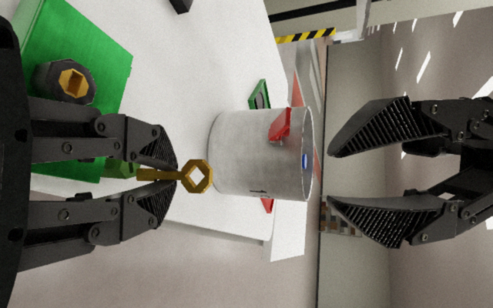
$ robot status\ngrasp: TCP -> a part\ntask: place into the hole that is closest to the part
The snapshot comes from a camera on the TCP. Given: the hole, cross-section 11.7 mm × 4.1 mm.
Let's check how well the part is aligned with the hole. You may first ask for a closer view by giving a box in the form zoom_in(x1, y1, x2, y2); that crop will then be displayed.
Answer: zoom_in(80, 130, 180, 230)
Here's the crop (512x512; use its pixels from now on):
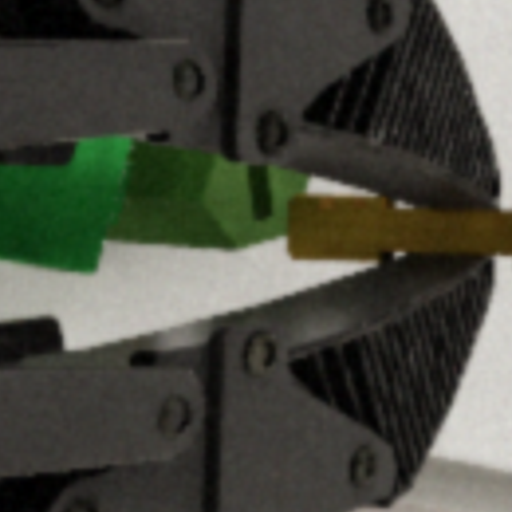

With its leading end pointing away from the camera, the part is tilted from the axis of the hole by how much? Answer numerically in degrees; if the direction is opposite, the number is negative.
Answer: +1

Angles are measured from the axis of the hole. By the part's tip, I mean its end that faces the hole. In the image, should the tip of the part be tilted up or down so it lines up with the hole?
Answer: up

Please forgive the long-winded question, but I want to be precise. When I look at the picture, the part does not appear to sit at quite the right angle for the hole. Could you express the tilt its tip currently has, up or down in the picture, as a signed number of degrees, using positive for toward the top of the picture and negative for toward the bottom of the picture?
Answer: -2°

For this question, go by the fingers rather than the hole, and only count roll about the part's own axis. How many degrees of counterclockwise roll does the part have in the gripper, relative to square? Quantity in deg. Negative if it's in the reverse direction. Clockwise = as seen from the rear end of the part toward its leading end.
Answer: +1

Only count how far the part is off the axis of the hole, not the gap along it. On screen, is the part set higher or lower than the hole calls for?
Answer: lower

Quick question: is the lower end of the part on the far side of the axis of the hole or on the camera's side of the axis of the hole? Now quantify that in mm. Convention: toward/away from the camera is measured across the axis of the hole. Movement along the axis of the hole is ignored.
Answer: far side, 2.9 mm

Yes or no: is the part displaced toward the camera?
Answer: No

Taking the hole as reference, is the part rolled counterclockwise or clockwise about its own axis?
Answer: clockwise

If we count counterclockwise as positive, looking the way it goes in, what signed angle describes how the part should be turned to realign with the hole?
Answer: 13°

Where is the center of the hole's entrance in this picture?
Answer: (260, 185)

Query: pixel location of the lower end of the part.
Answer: (289, 226)

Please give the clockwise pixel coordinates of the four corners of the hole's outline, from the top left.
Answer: (245, 154), (265, 149), (274, 216), (254, 222)

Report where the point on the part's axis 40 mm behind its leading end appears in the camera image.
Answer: (478, 231)

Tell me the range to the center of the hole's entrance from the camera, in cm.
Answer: 22.7 cm

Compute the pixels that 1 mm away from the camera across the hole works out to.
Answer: 4.9

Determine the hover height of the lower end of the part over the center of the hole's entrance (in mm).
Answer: 4.5 mm
